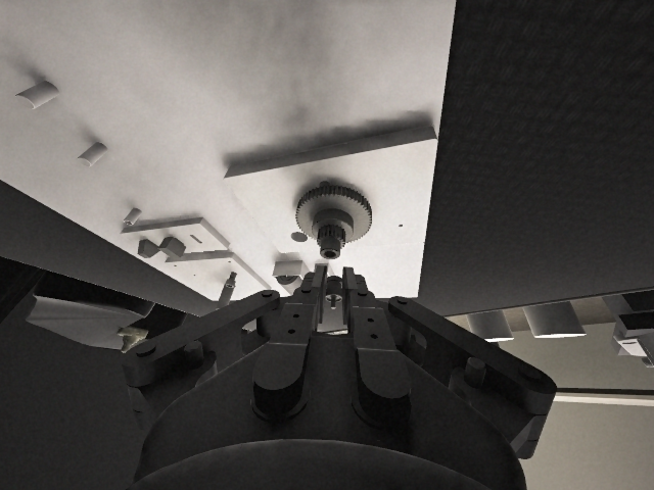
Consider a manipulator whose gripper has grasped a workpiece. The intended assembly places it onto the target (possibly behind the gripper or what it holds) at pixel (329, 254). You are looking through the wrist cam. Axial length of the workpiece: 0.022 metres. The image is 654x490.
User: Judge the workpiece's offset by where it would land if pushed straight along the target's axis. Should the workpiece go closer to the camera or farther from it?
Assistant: Closer

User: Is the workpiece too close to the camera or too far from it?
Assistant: Too far

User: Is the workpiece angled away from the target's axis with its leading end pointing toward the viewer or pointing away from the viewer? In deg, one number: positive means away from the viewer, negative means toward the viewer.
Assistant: 5

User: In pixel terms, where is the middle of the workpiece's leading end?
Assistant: (334, 280)

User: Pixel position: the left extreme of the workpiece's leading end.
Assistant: (325, 279)

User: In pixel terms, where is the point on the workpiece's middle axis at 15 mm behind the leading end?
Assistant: (333, 299)

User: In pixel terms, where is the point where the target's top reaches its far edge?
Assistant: (329, 259)

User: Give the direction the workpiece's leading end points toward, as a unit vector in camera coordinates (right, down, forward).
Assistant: [0.07, -0.77, 0.63]

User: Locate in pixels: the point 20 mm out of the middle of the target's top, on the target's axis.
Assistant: (327, 278)

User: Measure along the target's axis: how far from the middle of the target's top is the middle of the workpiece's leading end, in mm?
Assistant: 16.1 mm

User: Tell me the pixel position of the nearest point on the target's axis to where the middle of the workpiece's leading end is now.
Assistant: (328, 273)

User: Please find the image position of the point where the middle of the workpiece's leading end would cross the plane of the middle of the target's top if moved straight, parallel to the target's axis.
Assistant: (336, 261)
